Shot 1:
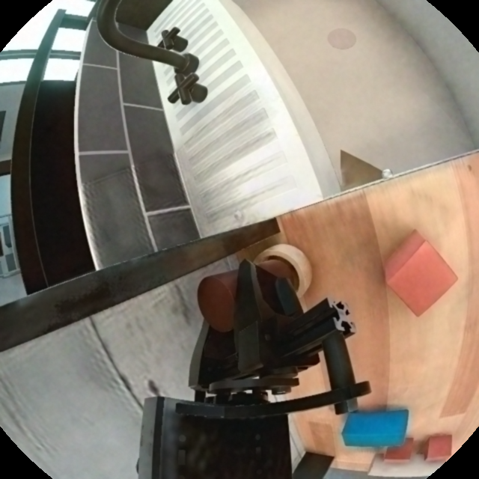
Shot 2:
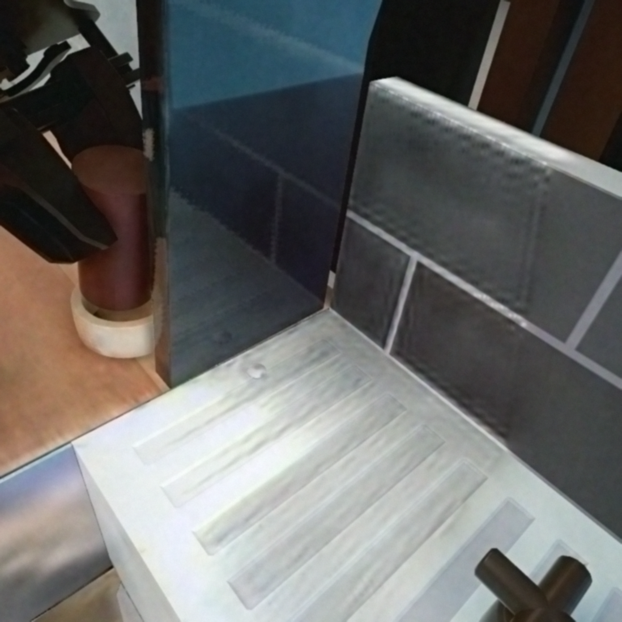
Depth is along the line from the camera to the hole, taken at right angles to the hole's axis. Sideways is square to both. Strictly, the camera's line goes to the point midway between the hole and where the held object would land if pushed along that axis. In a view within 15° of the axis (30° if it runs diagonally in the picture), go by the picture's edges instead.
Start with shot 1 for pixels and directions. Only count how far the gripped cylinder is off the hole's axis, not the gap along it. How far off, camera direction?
3.3 mm too close to the camera.
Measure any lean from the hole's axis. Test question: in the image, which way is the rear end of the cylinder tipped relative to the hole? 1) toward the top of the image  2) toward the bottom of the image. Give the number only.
1
